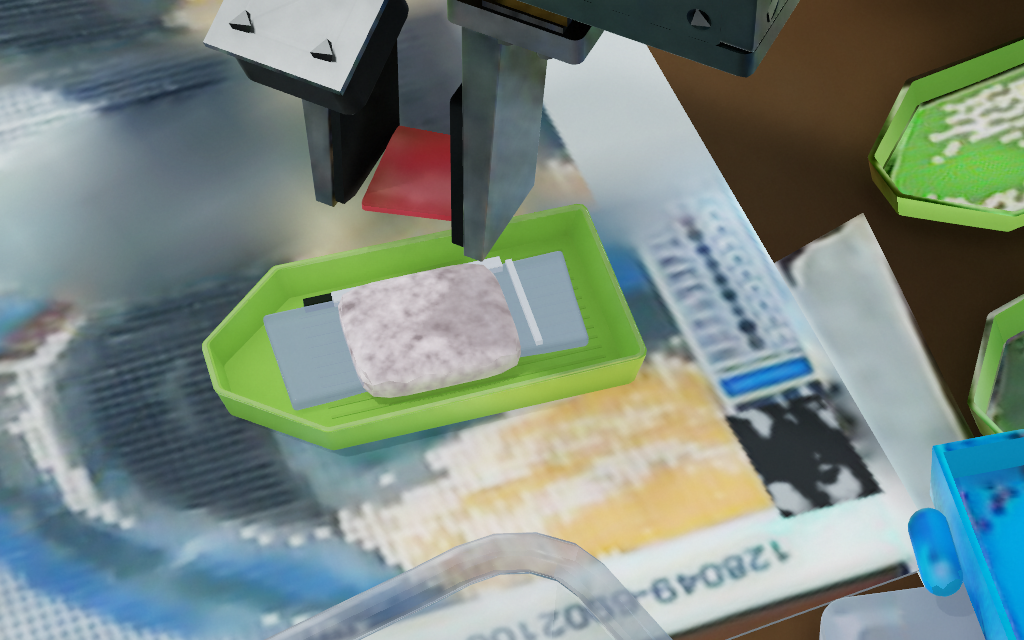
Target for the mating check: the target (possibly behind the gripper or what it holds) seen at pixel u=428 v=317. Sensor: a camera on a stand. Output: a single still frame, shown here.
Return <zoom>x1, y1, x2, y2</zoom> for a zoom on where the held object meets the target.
<zoom>230, 70, 660, 500</zoom>
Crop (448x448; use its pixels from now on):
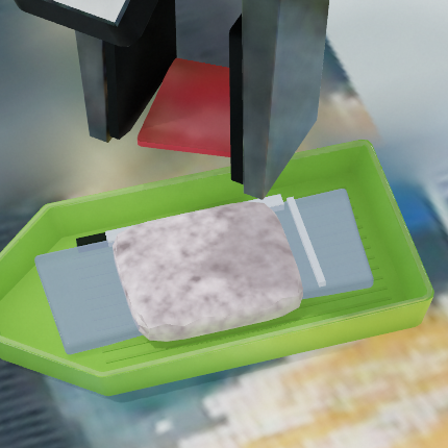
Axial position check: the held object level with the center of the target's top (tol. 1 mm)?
No
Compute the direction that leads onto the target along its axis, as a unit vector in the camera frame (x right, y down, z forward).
[0.02, 0.67, 0.74]
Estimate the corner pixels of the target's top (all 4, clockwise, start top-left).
(114, 225), (265, 193), (301, 289), (146, 323)
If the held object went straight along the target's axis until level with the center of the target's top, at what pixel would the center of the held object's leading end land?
(218, 287)
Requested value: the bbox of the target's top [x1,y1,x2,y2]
[114, 193, 301, 323]
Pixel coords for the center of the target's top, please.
(206, 257)
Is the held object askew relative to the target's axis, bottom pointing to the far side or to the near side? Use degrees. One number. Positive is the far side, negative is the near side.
0
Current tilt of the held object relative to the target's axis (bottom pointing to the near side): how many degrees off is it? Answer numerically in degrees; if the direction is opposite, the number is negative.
0
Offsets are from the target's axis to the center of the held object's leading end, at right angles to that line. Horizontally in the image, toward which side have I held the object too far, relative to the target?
The right.
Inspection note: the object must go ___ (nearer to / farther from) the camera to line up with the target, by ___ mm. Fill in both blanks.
Farther from, 8 mm
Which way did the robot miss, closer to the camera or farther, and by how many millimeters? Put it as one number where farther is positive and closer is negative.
-8 mm
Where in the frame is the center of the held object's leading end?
(210, 115)
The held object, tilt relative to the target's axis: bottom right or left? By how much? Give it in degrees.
Left, 1 degree
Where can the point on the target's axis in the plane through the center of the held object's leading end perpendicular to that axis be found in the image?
(197, 85)
